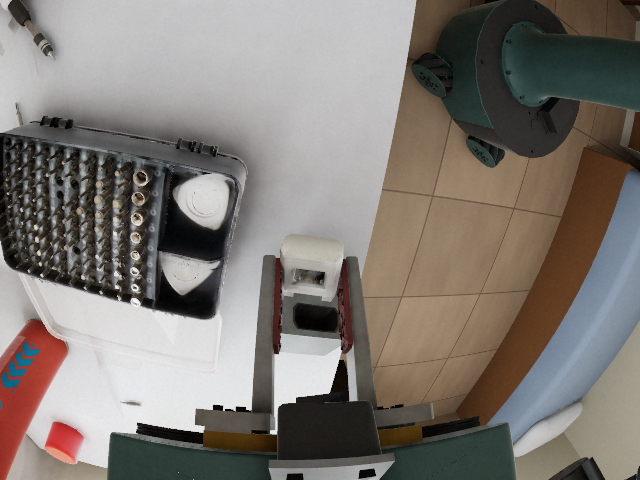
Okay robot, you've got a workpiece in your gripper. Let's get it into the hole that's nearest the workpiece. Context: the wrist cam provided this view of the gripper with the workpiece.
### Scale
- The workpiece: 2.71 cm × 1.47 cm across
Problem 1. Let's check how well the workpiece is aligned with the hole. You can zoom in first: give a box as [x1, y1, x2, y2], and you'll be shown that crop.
[180, 200, 360, 380]
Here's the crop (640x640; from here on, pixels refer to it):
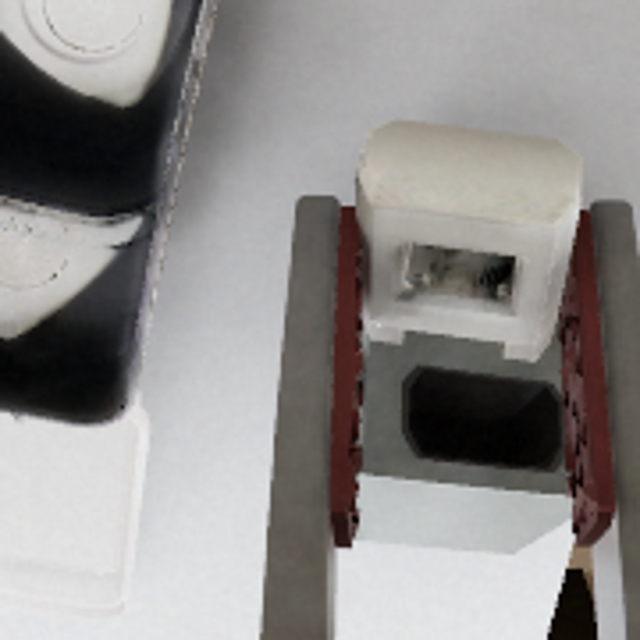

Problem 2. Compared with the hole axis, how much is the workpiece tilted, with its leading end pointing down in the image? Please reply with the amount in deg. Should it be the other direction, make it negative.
8

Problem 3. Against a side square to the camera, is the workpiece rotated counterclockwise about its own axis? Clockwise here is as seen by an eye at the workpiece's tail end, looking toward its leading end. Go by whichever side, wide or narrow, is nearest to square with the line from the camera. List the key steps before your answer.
Across its leading end, its midline runs from [366, 310] to [548, 334]
Square to the camera, that would run from [365, 315] to [548, 330]
So it's rolled about 3° clockwise
So: No

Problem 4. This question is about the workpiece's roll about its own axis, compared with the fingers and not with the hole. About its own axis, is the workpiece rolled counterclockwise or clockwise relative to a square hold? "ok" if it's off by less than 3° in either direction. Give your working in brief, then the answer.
Across its leading end, its midline runs from [366, 310] to [548, 334]
Square in the fingers, that would run from [365, 322] to [548, 323]
So it's rolled about 9° clockwise
So: Clockwise

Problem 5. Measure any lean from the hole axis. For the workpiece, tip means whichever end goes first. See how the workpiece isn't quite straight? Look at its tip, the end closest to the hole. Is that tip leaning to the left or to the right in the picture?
Right

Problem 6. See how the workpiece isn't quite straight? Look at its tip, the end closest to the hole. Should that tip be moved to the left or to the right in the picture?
Left

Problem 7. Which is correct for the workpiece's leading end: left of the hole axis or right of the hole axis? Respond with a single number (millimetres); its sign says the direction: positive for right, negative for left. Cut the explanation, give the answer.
-18.0

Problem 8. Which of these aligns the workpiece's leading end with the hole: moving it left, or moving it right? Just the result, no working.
Right

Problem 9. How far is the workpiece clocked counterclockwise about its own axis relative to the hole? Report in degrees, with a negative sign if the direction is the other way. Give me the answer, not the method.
-8
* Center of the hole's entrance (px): [486, 419]
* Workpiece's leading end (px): [457, 323]
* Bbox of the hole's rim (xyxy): [408, 370, 561, 467]
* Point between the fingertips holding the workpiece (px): [461, 238]
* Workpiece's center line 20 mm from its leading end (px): [464, 237]
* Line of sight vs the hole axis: 28°
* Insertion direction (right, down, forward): [-0.35, 0.54, 0.77]
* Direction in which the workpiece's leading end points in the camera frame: [-0.07, 0.68, 0.73]
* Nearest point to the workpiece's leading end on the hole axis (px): [572, 336]
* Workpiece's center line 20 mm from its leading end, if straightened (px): [506, 260]
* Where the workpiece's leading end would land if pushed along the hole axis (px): [387, 410]
